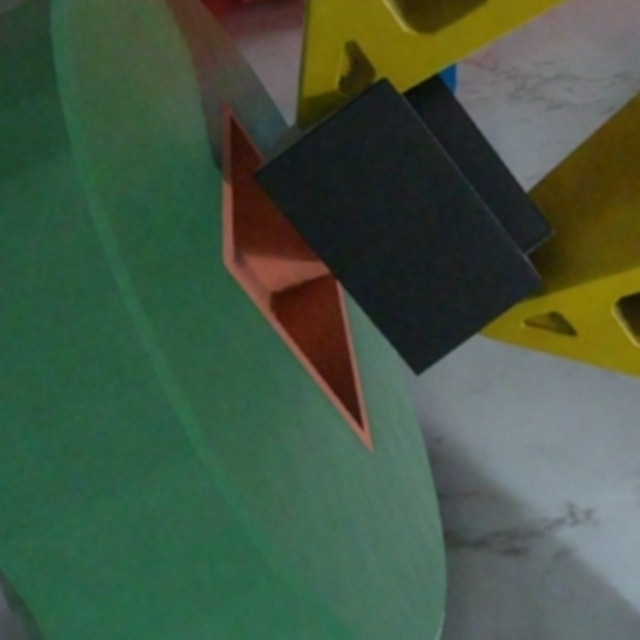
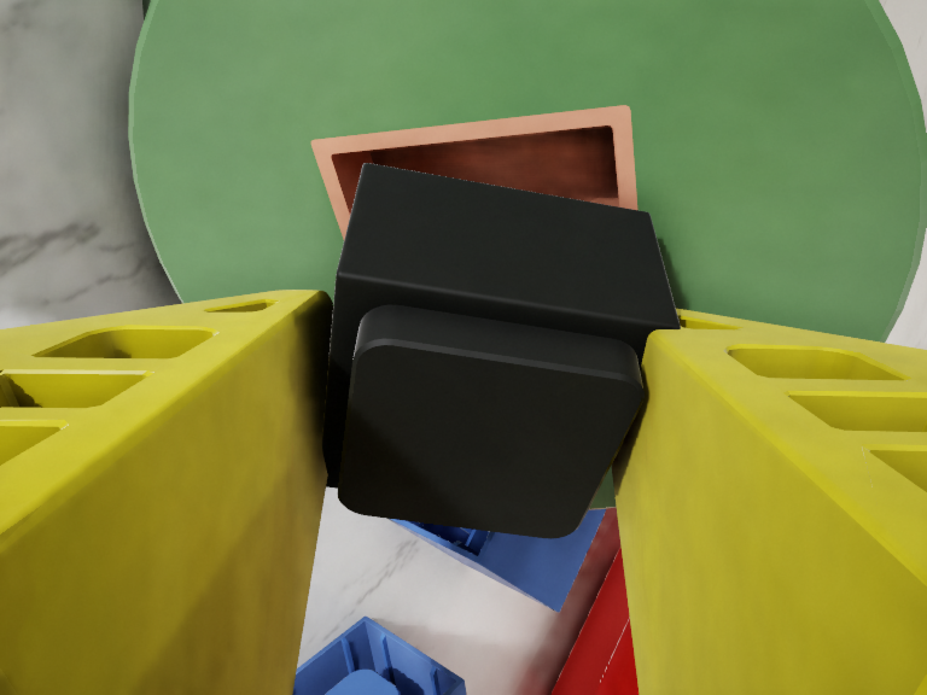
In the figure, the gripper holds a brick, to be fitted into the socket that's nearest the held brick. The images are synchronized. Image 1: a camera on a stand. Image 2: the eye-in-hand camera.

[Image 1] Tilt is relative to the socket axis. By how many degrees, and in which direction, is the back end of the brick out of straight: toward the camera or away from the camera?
2.0°, toward the camera

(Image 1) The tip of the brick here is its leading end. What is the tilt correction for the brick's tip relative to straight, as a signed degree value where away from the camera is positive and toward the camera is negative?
-2.0°

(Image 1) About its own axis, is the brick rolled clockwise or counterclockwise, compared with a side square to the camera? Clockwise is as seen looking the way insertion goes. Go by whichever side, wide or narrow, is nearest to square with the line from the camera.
Counterclockwise

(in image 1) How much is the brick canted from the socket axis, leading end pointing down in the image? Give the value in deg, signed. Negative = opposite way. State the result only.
11.3

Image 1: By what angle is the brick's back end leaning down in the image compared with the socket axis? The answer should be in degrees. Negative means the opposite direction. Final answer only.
-11.3

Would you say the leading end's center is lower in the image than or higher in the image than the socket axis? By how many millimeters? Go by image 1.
0.4 mm higher

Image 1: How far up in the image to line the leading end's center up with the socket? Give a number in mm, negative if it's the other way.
-0.4

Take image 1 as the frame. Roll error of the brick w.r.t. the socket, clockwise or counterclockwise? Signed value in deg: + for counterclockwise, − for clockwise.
-22.6

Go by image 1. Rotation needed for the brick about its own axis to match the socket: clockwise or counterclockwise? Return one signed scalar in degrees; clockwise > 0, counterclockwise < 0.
-22.6

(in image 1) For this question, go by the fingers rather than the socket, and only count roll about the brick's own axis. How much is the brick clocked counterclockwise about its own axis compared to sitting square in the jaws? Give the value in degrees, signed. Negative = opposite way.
-10.9
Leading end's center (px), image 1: [342, 241]
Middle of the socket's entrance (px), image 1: [294, 267]
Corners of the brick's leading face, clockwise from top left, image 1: [281, 132], [406, 287], [417, 378], [250, 176]
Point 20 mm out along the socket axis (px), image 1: [426, 204]
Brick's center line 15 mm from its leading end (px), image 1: [430, 176]
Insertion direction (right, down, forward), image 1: [-0.90, 0.43, 0.01]
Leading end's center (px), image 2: [481, 298]
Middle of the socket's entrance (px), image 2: [489, 264]
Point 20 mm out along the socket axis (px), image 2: [453, 365]
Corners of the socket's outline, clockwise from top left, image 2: [329, 154], [612, 124], [633, 363], [399, 366]
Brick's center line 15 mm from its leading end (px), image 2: [479, 388]
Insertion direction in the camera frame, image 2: [0.22, -0.63, 0.75]
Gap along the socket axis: 7.4 mm
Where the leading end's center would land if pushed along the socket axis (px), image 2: [492, 265]
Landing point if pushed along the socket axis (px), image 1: [293, 264]

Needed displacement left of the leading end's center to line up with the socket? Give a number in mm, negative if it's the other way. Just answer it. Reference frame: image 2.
0.4
